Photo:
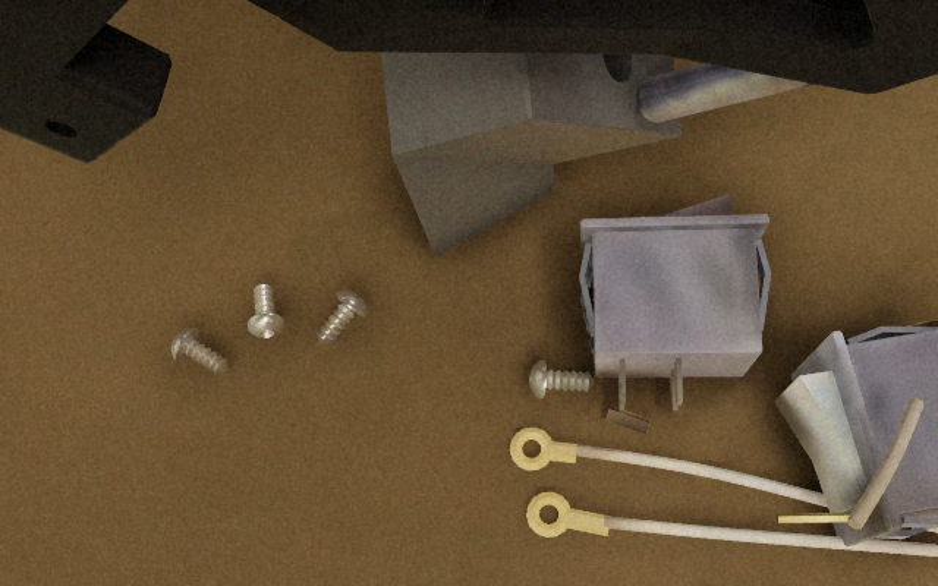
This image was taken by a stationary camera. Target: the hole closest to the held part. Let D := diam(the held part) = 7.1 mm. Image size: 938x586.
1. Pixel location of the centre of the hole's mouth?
(617, 56)
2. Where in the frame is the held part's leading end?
(647, 101)
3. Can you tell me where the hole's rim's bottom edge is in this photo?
(623, 82)
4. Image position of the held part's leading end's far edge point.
(657, 98)
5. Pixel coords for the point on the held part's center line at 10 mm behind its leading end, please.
(704, 86)
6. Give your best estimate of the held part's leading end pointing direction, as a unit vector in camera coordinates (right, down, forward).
[-0.75, 0.10, 0.65]
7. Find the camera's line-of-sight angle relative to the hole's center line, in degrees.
60
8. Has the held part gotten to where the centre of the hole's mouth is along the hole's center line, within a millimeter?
Yes
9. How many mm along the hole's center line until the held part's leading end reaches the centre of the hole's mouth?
0 mm
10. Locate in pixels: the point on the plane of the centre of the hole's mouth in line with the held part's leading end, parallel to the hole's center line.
(644, 102)
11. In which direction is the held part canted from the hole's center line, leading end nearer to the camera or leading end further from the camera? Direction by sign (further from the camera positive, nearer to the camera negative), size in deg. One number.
-1
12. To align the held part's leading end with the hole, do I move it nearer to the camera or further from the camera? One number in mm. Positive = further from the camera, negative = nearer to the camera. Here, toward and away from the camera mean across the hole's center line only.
-5
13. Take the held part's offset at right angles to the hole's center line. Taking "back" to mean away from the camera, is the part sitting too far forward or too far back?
too far back
